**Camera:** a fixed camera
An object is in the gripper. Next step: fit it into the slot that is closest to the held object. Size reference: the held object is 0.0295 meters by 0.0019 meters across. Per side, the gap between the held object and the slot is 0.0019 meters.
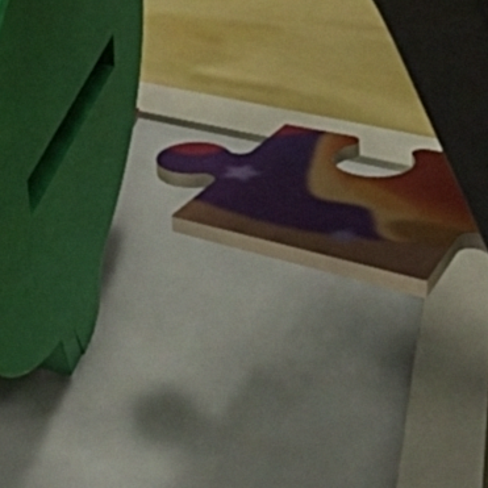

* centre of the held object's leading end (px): (162, 157)
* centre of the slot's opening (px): (75, 116)
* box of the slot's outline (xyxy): [26, 32, 114, 218]
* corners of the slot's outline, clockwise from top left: (113, 32), (114, 66), (30, 218), (26, 180)
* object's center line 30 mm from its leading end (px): (384, 204)
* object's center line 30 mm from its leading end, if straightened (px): (398, 199)
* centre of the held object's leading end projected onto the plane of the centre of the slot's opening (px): (78, 142)

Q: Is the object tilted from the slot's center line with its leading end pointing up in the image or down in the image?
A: up

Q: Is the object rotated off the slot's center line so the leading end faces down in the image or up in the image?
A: up

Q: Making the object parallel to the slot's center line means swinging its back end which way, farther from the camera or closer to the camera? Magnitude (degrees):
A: farther, 19 degrees

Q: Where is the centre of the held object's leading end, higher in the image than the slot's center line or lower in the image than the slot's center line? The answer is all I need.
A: lower

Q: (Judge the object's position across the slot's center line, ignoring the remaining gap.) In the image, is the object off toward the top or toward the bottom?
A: Bottom

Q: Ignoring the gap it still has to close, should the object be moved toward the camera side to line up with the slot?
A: Yes

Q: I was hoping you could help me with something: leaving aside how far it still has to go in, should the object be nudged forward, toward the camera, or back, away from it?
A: forward

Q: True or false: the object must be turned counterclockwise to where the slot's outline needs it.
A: True

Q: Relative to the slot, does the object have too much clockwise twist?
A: Yes.
